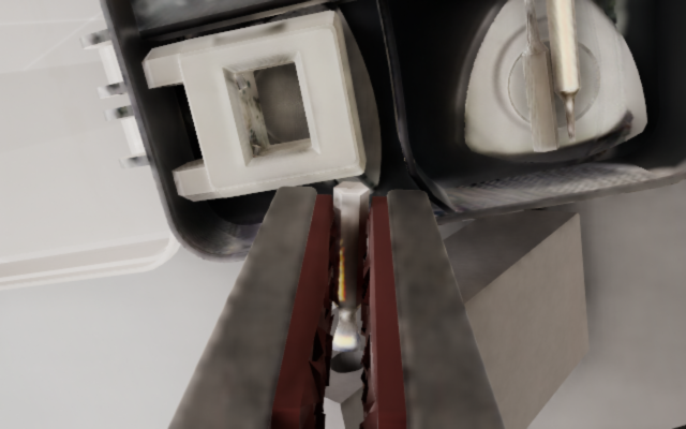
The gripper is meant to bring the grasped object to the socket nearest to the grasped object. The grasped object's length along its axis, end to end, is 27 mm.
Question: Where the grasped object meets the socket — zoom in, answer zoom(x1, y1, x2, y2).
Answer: zoom(200, 129, 500, 429)
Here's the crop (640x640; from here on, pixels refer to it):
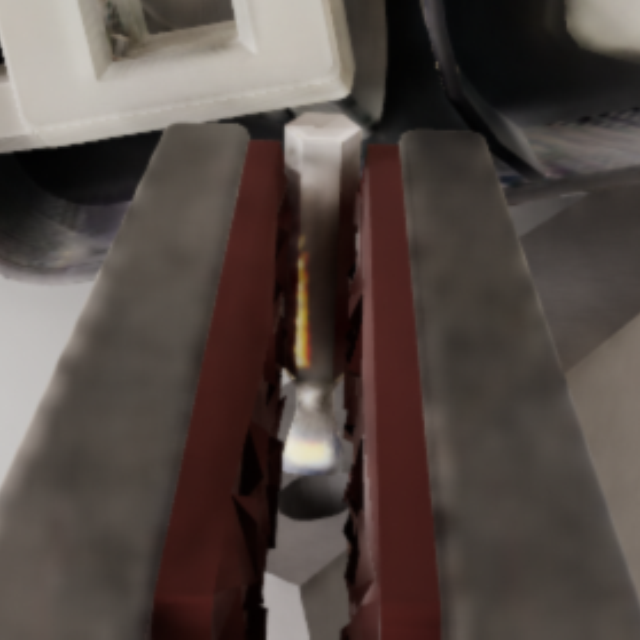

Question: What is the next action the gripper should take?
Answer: Swing the grasped object's tail end 10° left and 14° away from the camera, pivoting on its leading end. Then slide it straight in.
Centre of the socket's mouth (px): (318, 494)
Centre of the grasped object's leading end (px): (313, 471)
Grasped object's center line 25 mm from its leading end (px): (322, 159)
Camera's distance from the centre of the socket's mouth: 8.5 cm
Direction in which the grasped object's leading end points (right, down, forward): [-0.02, 0.88, 0.47]
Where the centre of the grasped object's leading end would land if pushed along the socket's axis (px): (318, 493)
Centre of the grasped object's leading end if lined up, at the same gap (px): (313, 472)
